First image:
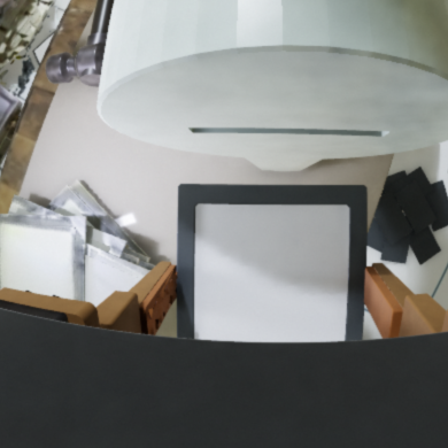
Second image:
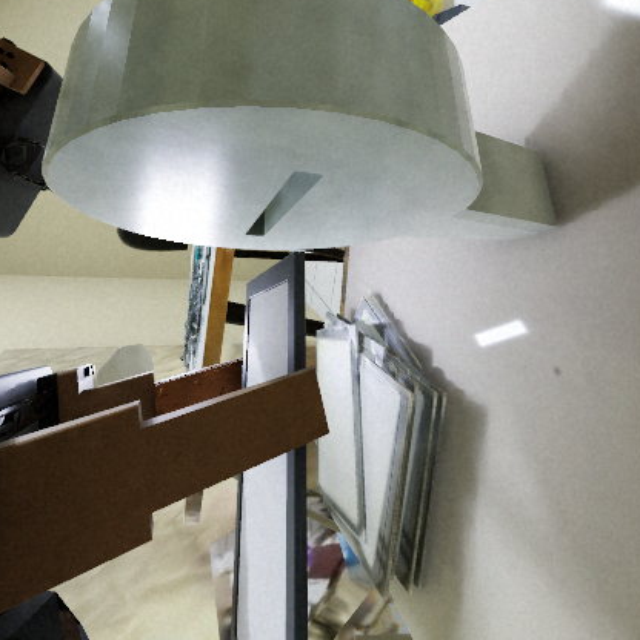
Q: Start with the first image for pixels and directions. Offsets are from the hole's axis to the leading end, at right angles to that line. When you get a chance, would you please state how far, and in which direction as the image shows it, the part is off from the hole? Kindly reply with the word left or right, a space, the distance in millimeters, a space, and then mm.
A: left 6 mm
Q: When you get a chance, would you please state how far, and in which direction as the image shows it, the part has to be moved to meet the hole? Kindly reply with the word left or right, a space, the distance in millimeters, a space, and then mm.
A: right 6 mm
